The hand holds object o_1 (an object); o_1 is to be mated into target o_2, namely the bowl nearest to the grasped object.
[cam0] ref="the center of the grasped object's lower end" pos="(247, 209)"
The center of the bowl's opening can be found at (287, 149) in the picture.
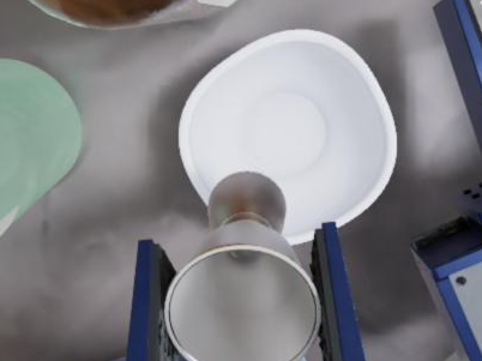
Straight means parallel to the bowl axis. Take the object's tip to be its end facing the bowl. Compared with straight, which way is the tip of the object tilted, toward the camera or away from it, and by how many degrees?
Away from the camera, 2.7°

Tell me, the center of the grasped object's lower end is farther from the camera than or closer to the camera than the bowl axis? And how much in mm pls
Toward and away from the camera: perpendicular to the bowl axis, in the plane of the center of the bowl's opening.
16.1 mm farther

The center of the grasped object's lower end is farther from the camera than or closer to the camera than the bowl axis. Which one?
Farther

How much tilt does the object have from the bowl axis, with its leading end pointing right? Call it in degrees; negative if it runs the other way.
-1.1

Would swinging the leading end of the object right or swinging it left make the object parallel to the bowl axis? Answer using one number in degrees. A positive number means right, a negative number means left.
+1.1
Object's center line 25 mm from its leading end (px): (247, 230)
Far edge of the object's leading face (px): (250, 245)
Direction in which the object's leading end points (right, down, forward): [0.00, -0.40, 0.92]
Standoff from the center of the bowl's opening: 32.7 mm
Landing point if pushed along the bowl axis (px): (248, 184)
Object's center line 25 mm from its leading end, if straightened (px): (246, 233)
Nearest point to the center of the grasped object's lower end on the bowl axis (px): (292, 170)
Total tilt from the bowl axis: 2.9°
